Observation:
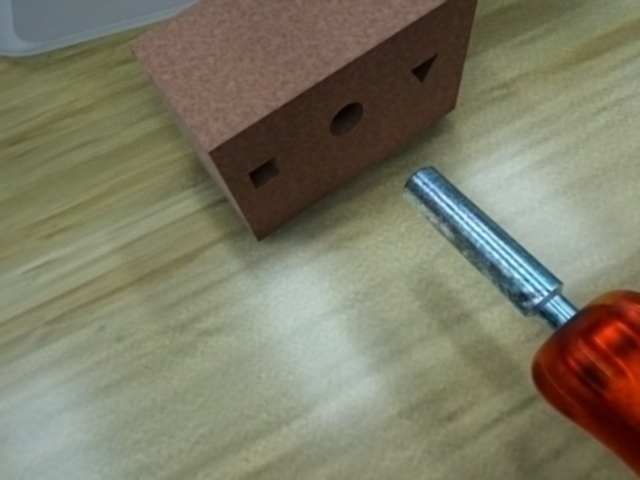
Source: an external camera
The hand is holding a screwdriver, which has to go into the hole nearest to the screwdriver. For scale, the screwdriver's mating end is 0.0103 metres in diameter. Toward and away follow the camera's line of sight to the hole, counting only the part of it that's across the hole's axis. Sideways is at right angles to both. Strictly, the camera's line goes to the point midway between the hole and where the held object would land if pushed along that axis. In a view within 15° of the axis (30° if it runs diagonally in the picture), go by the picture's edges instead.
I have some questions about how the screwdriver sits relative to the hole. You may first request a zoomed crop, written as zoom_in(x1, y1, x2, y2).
zoom_in(240, 0, 540, 300)
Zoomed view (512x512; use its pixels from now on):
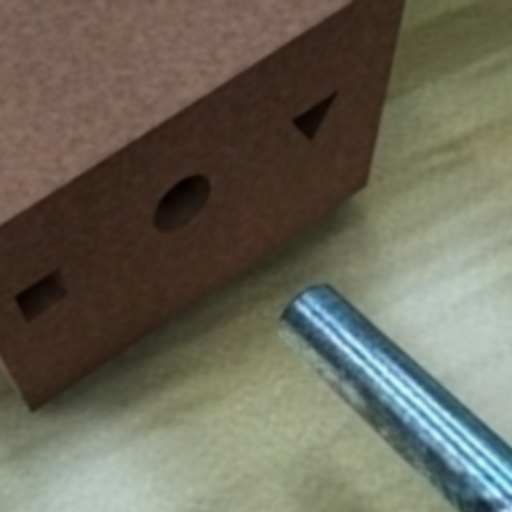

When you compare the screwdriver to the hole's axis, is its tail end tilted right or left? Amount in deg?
3° right

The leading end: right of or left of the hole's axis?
Right

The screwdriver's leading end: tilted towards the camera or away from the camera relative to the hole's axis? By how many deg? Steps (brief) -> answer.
If it were straight, the screwdriver would be seen about 69° from end-on
It's seen about 65° from end-on
Its tail end leans 69 - 65 = 4° towards the camera, so its leading end points away from the camera
=> 4° away

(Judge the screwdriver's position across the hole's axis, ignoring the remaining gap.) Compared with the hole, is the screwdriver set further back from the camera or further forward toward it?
Further forward

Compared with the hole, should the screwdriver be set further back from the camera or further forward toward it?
Further back
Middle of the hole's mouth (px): [182, 204]
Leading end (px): [303, 310]
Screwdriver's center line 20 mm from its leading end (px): [402, 403]
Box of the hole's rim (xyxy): [153, 174, 210, 232]
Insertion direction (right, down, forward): [-0.57, -0.72, 0.39]
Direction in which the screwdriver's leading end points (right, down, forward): [-0.57, -0.68, 0.47]
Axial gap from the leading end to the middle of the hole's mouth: 28.2 mm
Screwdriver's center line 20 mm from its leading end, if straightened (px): [399, 410]
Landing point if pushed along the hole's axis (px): [186, 189]
